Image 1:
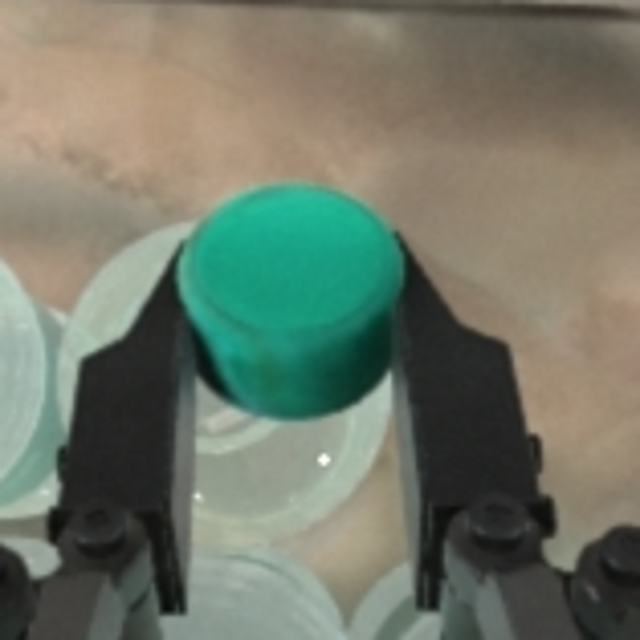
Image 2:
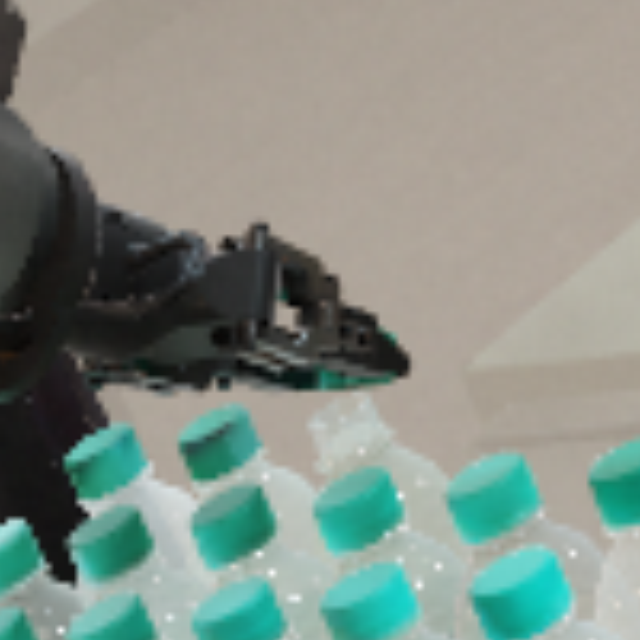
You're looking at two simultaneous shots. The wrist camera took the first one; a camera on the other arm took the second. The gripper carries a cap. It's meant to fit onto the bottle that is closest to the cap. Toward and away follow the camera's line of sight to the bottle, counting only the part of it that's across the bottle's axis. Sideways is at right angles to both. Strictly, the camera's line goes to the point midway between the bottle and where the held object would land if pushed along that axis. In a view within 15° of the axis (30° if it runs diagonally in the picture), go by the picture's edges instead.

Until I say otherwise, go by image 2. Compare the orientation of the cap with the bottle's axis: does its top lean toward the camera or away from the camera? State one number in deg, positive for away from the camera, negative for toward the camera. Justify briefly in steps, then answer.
If it were straight, the cap would be seen about 73° from end-on
It's seen about 96° from end-on
Its top leans 96 - 73 = 23° away from the camera, so its bottom points toward the camera
=> 23
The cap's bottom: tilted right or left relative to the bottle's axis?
left
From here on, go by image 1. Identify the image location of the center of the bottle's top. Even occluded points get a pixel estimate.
(203, 345)
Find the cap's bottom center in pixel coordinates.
(292, 335)
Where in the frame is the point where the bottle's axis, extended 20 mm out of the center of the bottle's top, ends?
(193, 328)
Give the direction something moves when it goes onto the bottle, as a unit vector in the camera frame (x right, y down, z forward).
[0.10, 0.14, 0.99]
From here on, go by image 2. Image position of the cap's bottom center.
(357, 384)
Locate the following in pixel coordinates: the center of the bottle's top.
(339, 409)
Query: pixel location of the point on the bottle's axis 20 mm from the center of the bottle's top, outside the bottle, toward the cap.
(320, 361)
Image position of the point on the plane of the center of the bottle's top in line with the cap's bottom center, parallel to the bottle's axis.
(365, 405)
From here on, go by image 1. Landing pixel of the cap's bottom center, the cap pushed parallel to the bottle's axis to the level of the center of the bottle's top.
(292, 342)
